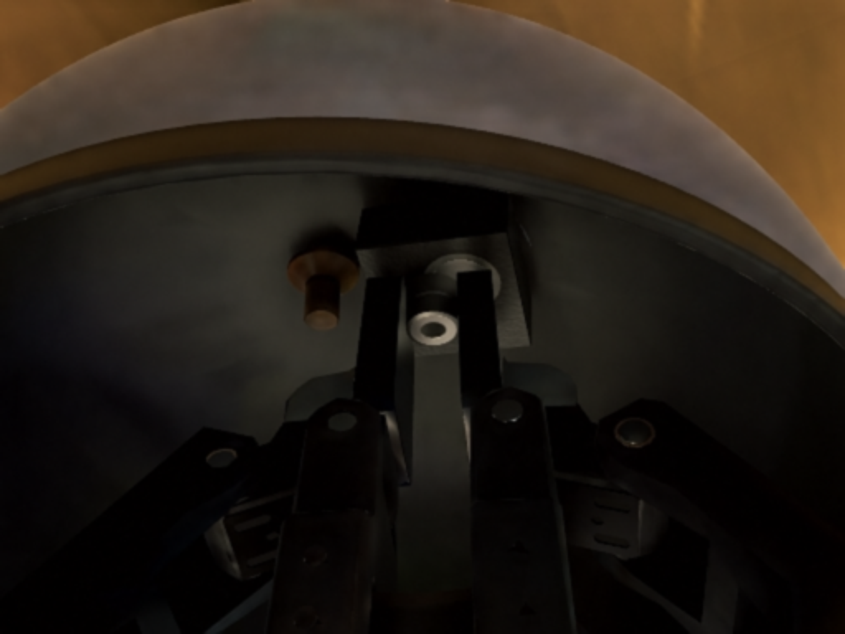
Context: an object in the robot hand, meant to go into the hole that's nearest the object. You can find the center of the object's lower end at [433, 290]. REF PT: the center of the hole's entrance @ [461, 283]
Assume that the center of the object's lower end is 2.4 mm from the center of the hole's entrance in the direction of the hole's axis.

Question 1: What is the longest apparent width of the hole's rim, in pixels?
63
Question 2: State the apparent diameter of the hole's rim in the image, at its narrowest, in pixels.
46
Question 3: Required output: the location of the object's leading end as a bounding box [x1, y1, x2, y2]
[405, 271, 461, 309]
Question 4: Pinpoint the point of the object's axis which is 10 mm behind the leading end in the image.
[433, 329]
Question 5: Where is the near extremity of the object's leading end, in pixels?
[434, 271]
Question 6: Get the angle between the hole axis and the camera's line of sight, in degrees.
43
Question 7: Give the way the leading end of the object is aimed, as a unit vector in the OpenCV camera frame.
[0.00, -0.76, 0.65]
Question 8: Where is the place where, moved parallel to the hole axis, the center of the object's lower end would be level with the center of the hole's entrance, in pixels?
[434, 282]
